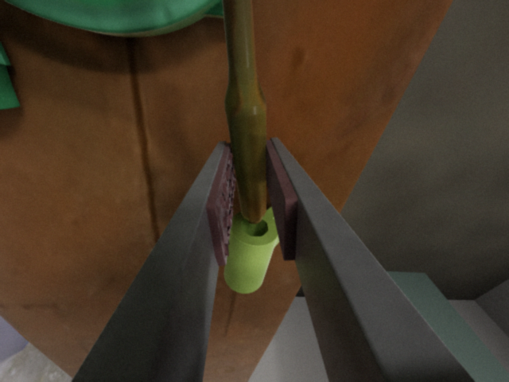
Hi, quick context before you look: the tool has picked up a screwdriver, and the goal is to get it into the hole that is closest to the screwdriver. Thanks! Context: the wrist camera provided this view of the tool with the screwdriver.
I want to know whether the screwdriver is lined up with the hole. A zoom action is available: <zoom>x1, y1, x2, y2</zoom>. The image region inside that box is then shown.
<zoom>210, 140, 340, 270</zoom>
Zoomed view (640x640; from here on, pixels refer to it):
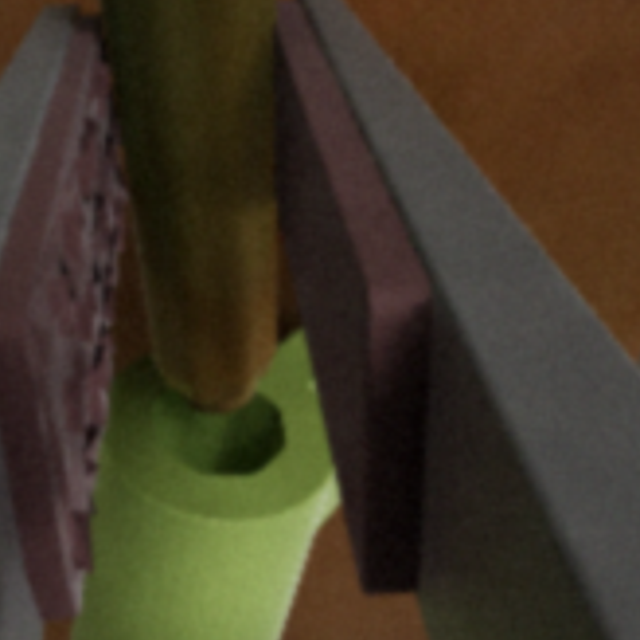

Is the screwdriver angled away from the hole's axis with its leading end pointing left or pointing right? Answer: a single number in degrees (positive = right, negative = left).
10.2

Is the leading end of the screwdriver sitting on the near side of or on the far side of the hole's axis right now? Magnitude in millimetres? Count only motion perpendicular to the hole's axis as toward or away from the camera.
far side, 5 mm

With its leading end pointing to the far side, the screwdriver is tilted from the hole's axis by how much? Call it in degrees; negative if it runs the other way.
10.3
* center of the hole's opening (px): [219, 423]
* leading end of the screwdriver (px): [217, 389]
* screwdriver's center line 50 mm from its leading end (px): [190, 39]
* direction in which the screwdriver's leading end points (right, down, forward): [0.05, 0.72, 0.69]
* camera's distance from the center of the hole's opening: 12.0 cm
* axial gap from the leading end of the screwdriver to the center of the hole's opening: 1 mm
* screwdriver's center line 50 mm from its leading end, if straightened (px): [298, 8]
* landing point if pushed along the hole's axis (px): [216, 395]
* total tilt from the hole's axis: 14.5 deg
